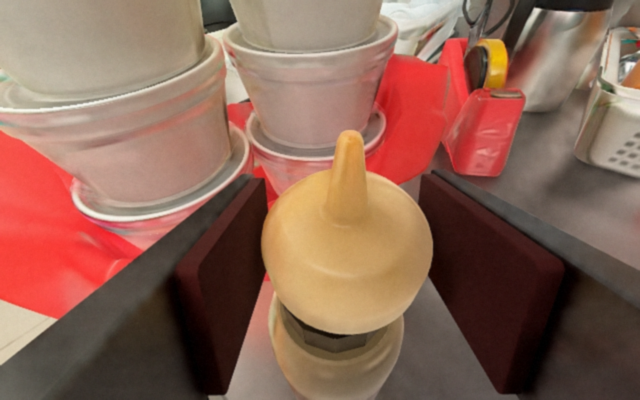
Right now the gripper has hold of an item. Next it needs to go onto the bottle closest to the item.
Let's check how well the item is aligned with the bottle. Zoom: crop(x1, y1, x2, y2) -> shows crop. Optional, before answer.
crop(190, 60, 530, 400)
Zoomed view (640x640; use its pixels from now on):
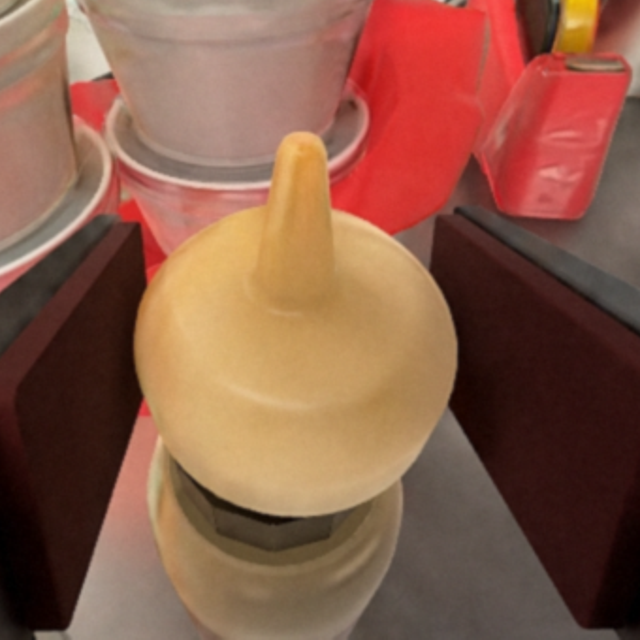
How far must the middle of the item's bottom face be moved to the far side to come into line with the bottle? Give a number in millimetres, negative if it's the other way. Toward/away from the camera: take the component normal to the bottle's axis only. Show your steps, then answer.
Leading end at (289, 367), bottle at (273, 410)
Gap along the axis ≈ 14.0 mm
Pushed straight on, it lands at (287, 413)
Its miss has a component of 2.2 px to the near side
Scale that way ≈ 5.34 px/mm
Offset = 2.2 / 5.34 = 0.4 mm
Answer: 0.4
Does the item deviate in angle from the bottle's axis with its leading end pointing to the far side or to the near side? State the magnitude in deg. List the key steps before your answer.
Leading end at (289, 367)
30 mm back along its center line: (297, 227)
If it were straight, that would be at (295, 214)
The difference has a component of 12.4 px to the near side
At about 6.01 px/mm, that's 12.4 / 6.01 = 2.1 mm
Its top leans asin(2.1 / 30) = 4° that way, so its leading end points to the far side
Answer: far side, 4 deg
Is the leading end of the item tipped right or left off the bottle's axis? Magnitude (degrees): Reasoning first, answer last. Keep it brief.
Leading end at (289, 367)
30 mm back along its center line: (297, 227)
If it were straight, that would be at (295, 214)
The difference has a component of 1.9 px right
At about 9.3 px/mm, that's 1.9 / 9.3 = 0.2 mm
Its top leans asin(0.2 / 30) = 0° that way
Answer: 0 deg
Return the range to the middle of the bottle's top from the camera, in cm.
9.1 cm
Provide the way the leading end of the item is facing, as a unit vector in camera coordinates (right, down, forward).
[0.04, 0.65, 0.75]
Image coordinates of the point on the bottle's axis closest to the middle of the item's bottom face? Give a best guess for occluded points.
(273, 364)
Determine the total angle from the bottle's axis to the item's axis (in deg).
4 deg
